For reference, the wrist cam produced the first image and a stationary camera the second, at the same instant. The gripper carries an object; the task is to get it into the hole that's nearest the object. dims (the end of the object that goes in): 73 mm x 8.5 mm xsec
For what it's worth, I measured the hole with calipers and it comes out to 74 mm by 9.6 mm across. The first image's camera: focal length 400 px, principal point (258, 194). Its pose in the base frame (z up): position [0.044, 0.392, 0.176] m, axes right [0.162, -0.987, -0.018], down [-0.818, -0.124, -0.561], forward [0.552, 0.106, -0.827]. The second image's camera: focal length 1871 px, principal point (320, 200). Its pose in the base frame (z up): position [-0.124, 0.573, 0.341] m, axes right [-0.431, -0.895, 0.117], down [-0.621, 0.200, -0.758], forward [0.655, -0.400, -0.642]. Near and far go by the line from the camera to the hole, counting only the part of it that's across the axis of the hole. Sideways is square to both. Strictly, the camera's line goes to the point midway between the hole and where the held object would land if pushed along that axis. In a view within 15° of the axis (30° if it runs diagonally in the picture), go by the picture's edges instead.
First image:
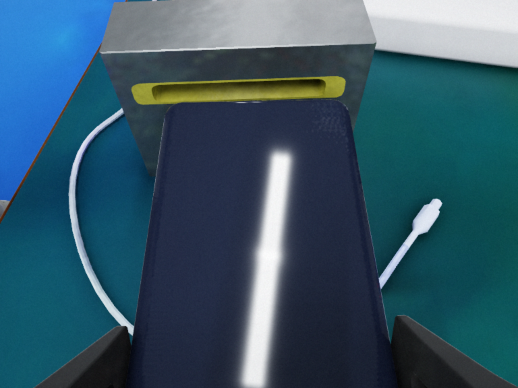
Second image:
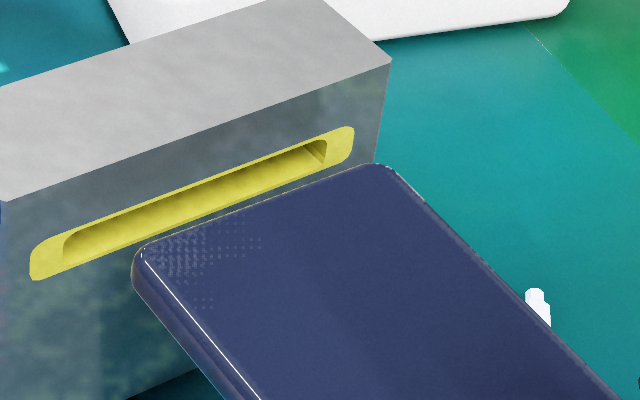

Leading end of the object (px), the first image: (256, 105)
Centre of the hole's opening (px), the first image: (239, 90)
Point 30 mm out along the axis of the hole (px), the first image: (239, 143)
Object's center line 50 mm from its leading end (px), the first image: (258, 213)
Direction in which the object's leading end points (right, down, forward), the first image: [-0.01, -0.85, 0.52]
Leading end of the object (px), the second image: (255, 211)
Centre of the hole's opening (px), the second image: (200, 199)
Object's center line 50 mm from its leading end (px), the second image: (384, 354)
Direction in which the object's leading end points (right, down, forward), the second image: [-0.58, -0.61, 0.54]
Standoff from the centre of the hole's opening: 11.6 mm
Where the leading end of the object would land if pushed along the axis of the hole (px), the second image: (226, 182)
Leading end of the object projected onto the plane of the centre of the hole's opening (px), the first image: (255, 86)
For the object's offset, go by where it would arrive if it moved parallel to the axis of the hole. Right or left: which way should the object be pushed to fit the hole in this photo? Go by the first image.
It should be pushed to the left.
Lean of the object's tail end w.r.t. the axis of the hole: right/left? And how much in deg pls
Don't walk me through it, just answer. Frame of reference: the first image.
Left, 1.3°
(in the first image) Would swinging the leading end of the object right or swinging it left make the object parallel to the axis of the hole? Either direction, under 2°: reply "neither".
neither
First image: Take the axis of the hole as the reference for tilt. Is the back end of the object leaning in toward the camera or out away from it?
away
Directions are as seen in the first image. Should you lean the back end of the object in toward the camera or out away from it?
toward
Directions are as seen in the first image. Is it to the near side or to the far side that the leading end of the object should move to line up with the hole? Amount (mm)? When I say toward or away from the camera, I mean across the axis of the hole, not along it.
Far side, 2.1 mm
